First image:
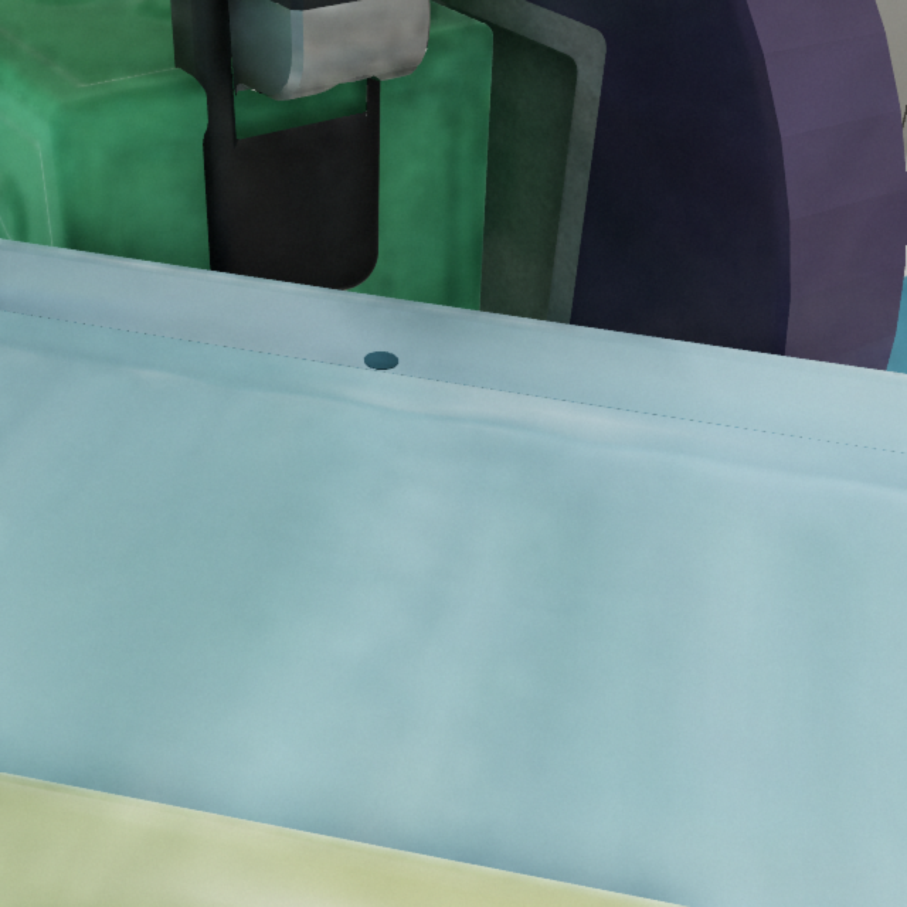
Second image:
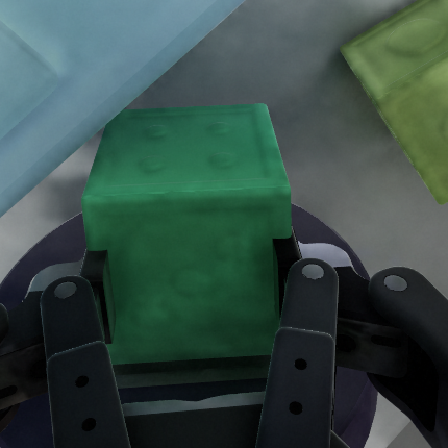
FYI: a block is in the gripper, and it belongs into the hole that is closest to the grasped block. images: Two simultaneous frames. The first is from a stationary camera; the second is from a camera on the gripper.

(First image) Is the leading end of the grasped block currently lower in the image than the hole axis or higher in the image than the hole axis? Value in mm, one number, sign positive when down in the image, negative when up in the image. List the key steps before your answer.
Leading end at (367, 168), hole at (416, 203)
Gap along the axis ≈ 4.6 mm
Pushed straight in, it lands at (394, 163)
Its miss has a component of 44.1 px up in the image
Scale that way ≈ 7.38 px/mm
Offset = 44.1 / 7.38 = 6.0 mm
So: -6.0
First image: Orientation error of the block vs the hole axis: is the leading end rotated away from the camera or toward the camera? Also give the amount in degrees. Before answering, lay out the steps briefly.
If it were straight, the block would be seen about 57° from end-on
It's seen about 59° from end-on
Its back end leans 59 - 57 = 2° away from the camera, so its leading end points toward the camera
So: toward, 2°
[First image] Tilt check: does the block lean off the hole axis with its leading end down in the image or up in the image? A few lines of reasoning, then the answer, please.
Leading end at (367, 168)
30 mm back along its center line: (169, 217)
If it were straight, that would be at (170, 208)
The difference has a component of 9.1 px down in the image
At about 8.12 px/mm, that's 9.1 / 8.12 = 1.1 mm
Its back end leans asin(1.1 / 30) = 2° that way, so its leading end points up in the image
So: up
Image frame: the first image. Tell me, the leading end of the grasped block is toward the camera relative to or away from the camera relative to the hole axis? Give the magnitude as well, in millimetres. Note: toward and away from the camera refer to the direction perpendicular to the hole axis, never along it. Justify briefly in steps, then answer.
The first image: leading end at (367, 168), hole at (416, 203)
The second image: leading end at (197, 292), hole at (181, 295)
Let g be the gap along the axis, d the offset away from the first image's camera, and s the offset downward in the first image
s ≈ -6.0 mm
In the first image it looks 5.6 mm out along the axis: 0.82 g + 0.57 d + 0.01 s = 5.6
In the second image it looks 5.3 mm across the axis (right is positive): 0.93 d - 0.37 s = 5.3
Solving: g = 4.6 mm, d = 3.3 mm
So: away, 3.3 mm
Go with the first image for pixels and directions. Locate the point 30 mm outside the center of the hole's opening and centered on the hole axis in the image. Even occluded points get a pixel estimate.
(225, 246)
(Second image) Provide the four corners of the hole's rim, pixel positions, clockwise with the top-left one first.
(108, 243), (256, 233), (276, 364), (80, 378)
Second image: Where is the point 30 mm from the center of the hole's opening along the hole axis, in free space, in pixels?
(175, 220)
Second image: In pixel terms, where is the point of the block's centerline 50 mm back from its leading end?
(190, 154)
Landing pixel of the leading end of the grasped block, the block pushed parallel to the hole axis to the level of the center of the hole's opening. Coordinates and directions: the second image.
(197, 303)
